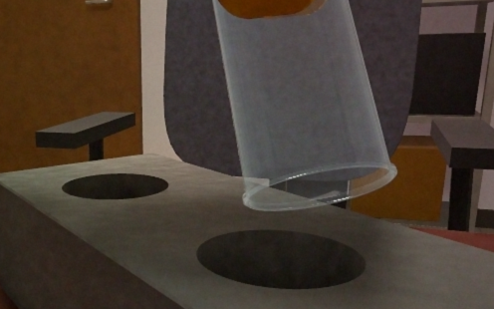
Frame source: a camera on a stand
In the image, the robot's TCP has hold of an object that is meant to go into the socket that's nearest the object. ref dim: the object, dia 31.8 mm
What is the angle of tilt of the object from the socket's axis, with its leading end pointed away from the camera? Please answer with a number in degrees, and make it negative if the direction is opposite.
-1
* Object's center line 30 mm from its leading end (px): [287, 49]
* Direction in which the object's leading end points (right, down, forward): [0.27, 0.95, 0.18]
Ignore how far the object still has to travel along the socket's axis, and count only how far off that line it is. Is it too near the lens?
No
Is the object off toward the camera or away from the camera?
away from the camera
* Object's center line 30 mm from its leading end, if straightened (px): [326, 43]
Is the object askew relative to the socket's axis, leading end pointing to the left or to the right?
Right
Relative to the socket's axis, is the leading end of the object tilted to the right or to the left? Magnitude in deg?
Right, 15 deg
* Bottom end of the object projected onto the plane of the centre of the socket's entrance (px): [312, 250]
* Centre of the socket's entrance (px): [278, 255]
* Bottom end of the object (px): [316, 188]
